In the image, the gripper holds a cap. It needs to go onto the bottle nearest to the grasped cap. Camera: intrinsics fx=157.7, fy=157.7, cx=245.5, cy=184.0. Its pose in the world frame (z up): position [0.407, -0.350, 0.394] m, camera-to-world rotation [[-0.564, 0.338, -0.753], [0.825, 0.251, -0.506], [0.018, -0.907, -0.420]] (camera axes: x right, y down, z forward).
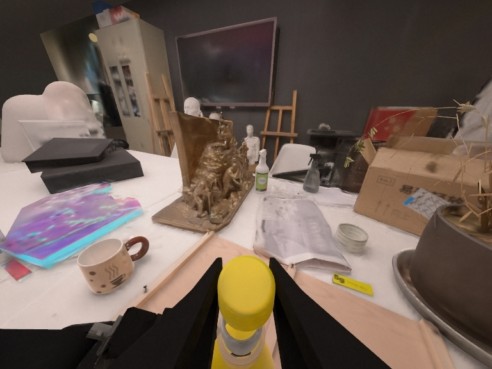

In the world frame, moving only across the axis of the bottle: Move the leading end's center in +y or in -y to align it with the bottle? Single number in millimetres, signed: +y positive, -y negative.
-2
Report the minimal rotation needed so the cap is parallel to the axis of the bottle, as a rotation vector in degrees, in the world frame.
[4, -6, 0]
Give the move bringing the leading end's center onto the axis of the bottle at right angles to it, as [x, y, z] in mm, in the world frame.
[1.5, -2.1, 0.0]
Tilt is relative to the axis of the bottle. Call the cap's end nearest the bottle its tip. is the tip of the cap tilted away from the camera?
yes
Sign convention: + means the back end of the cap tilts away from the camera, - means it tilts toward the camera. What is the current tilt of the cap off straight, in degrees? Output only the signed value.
-7
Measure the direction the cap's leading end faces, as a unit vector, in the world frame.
[-0.10, -0.06, -0.99]
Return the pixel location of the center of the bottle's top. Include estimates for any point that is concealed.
(241,317)
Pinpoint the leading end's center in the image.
(246,296)
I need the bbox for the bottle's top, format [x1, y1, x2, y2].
[221, 296, 261, 344]
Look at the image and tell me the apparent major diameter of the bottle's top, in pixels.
48
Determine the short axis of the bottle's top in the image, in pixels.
40
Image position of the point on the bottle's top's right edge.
(261,317)
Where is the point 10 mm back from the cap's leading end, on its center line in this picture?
(246,287)
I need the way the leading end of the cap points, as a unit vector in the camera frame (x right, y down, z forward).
[-0.01, 0.85, 0.53]
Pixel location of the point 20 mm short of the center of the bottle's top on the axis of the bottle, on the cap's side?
(241,297)
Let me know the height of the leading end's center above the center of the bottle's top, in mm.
21
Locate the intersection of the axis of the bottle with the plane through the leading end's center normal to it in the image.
(241,296)
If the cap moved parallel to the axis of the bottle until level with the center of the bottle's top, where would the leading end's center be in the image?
(245,317)
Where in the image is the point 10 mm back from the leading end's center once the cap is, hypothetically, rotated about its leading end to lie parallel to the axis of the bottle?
(246,285)
